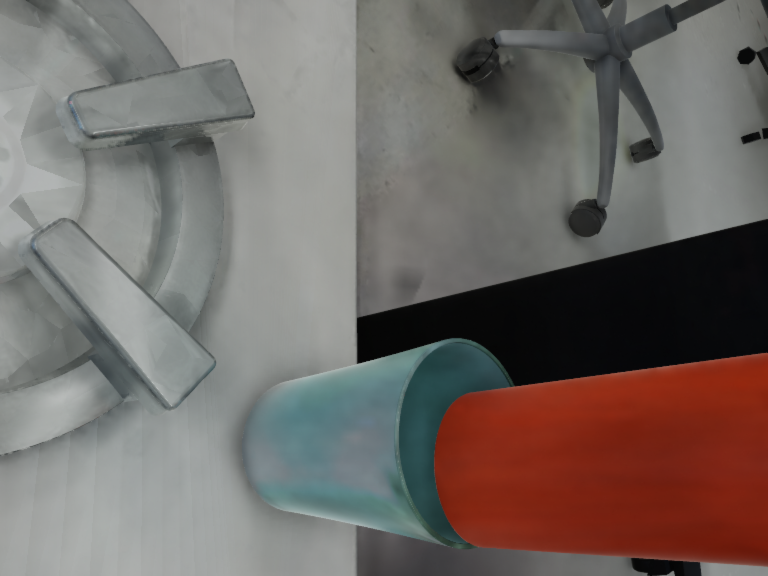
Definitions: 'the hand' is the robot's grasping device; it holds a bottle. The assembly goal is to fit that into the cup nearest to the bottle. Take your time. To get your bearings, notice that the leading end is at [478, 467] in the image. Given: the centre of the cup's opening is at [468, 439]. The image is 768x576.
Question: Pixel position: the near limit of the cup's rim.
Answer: [398, 439]
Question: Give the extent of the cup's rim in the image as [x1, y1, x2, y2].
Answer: [399, 343, 525, 543]
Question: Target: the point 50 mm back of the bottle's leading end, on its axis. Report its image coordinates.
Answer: [708, 459]
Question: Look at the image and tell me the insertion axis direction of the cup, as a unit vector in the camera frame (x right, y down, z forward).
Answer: [-0.68, 0.19, 0.70]
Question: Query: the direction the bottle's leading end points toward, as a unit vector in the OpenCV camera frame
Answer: [-0.73, 0.21, 0.65]
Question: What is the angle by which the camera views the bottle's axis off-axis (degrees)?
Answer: 54.9 degrees
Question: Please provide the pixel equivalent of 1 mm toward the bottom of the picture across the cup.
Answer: 4.4
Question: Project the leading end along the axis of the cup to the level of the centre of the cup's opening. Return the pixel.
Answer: [474, 467]
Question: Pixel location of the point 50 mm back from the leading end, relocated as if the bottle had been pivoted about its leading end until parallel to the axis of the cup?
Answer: [703, 468]
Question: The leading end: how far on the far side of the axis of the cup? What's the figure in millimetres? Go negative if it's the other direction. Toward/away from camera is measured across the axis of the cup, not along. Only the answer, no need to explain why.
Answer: 1.8
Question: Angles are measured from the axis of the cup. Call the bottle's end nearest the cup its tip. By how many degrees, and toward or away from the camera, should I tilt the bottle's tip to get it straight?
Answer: 3.7 degrees, away from the camera.
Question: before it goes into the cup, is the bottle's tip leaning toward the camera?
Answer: yes
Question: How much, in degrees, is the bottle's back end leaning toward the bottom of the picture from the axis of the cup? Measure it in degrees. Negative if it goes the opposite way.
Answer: -1.8
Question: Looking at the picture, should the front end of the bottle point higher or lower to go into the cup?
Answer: higher
